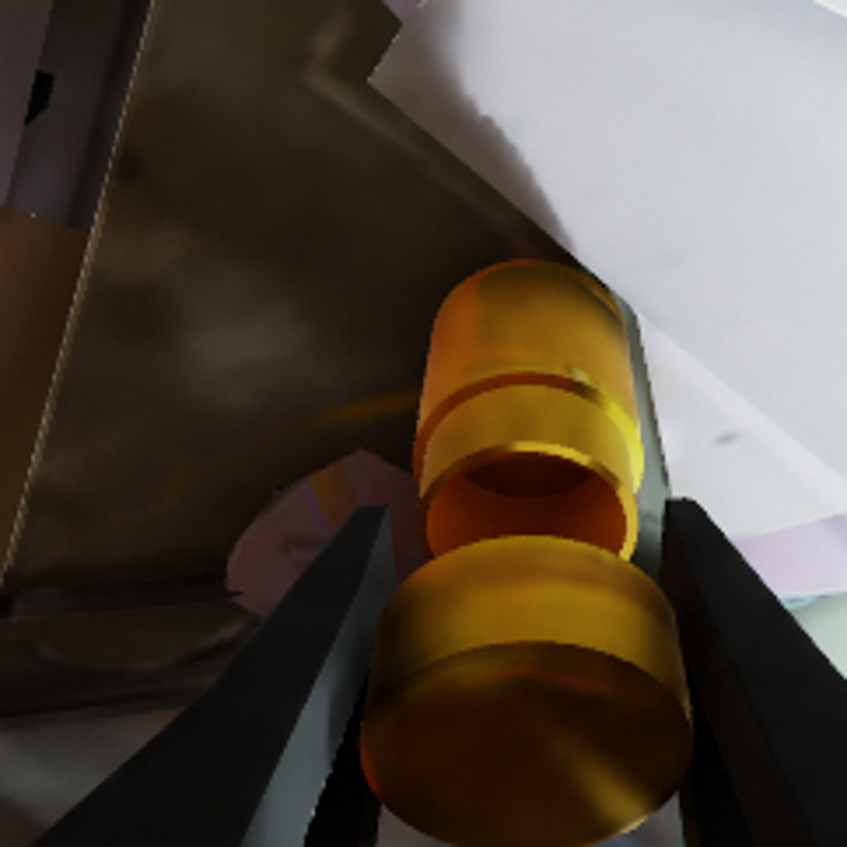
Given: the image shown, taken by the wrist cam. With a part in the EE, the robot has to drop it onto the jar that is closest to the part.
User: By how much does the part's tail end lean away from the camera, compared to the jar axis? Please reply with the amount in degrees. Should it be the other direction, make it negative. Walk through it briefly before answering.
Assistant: Leading end at (527, 647)
10 mm back along its center line: (527, 747)
If it were straight, that would be at (526, 746)
The difference has a component of 0.4 px further from the camera
At about 7.64 px/mm, that's 0.4 / 7.64 = 0.1 mm
Its tail end leans asin(0.1 / 10) = 1° that way, so its leading end points nearer to the camera
Answer: 1
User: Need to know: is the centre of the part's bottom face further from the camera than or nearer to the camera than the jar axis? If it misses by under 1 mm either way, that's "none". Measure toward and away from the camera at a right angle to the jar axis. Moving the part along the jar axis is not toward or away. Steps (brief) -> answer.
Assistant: Leading end at (527, 647), jar at (527, 529)
Gap along the axis ≈ 17.4 mm
Pushed straight on, it lands at (529, 513)
Its miss has a component of 16.3 px nearer to the camera
Scale that way ≈ 6.85 px/mm
Offset = 16.3 / 6.85 = 2.4 mm
Answer: Nearer
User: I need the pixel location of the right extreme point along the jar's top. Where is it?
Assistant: (639, 530)
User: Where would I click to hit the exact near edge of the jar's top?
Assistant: (528, 441)
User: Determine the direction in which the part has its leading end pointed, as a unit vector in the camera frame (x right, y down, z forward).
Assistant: [-0.03, -0.45, 0.89]
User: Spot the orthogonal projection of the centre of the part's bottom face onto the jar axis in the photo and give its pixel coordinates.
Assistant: (524, 665)
